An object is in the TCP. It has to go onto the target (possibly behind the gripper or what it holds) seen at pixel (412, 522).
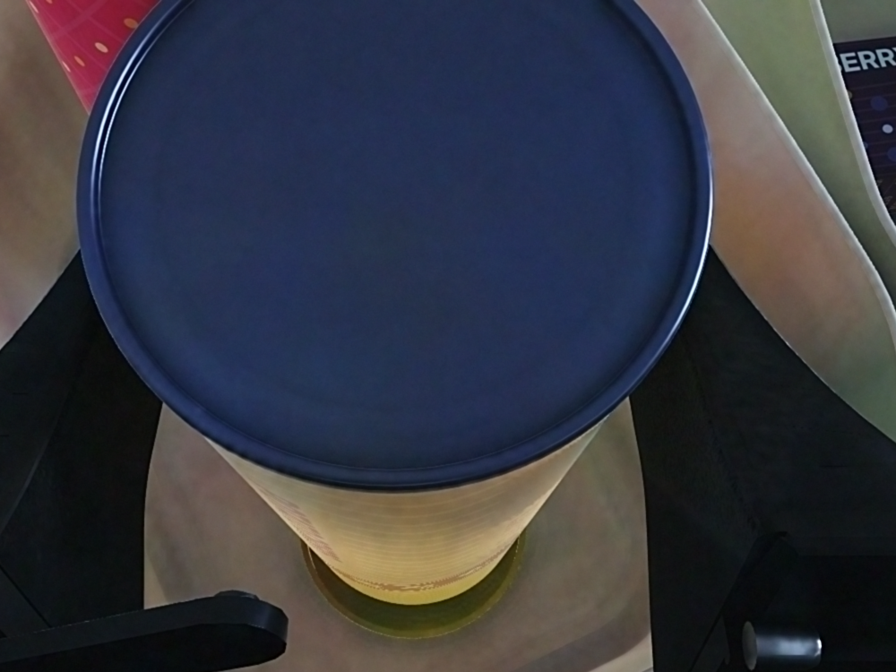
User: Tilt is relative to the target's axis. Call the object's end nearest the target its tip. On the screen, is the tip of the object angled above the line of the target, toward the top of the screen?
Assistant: Yes

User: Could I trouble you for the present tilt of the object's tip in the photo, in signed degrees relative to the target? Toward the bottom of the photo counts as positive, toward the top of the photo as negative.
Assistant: -5°

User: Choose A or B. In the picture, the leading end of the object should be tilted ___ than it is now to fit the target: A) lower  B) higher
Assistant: A

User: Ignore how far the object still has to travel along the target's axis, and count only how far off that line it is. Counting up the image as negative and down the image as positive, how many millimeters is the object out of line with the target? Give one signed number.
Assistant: -6.9 mm

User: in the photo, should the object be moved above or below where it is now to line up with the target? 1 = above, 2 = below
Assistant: 2

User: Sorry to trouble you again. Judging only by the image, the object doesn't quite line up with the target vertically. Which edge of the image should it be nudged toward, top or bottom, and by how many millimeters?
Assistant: Bottom, 6.9 mm
